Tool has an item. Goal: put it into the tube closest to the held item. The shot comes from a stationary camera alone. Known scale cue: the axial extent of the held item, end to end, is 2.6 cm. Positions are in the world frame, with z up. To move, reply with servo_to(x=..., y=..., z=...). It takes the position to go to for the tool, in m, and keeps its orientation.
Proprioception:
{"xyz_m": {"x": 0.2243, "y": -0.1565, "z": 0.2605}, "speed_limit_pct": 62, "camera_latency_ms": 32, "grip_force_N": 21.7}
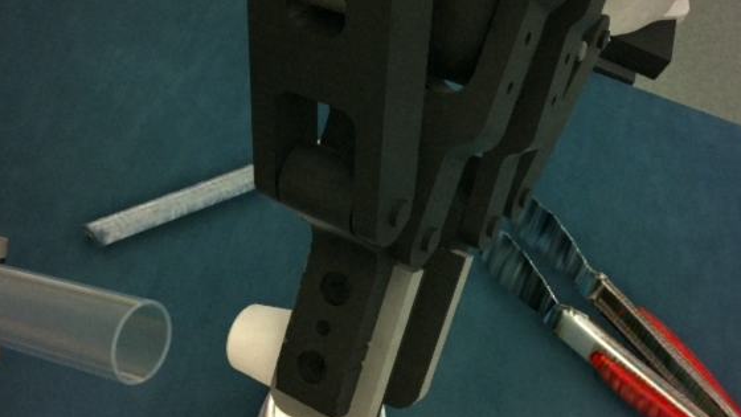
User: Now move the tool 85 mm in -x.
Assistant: servo_to(x=0.1393, y=-0.1565, z=0.2605)

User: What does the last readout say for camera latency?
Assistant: 32 ms
